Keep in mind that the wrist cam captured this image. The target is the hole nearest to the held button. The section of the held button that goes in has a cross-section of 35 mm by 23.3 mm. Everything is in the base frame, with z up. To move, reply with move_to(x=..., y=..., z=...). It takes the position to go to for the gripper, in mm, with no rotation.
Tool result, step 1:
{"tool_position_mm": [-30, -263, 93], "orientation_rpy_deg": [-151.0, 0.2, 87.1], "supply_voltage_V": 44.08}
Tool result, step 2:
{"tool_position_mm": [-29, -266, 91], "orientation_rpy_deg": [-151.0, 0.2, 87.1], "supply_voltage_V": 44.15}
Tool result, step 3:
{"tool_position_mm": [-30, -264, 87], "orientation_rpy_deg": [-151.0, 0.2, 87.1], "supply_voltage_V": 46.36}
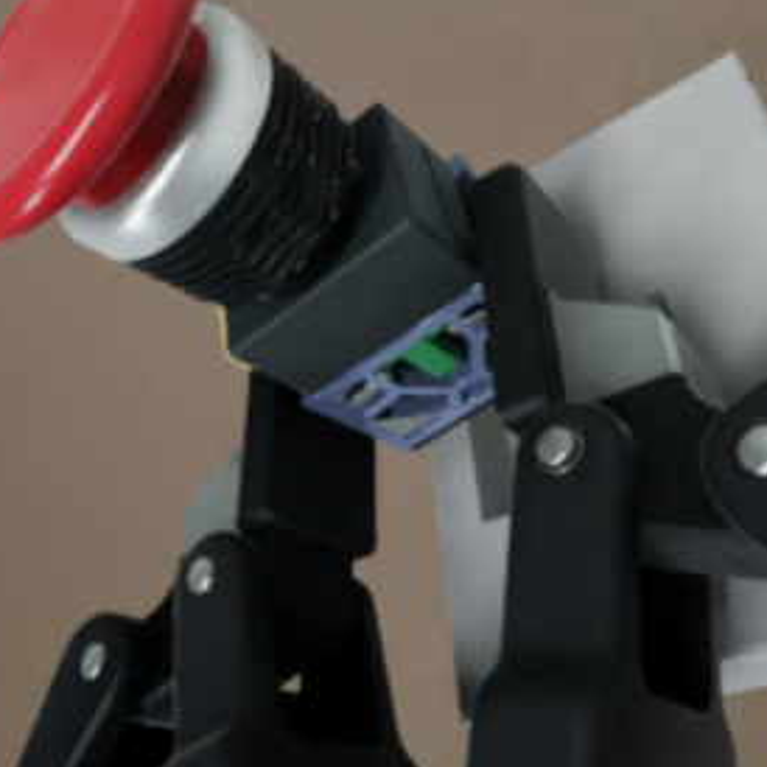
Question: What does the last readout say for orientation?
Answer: [-151.0, 0.2, 87.1]

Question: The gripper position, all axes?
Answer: [-30, -264, 87]
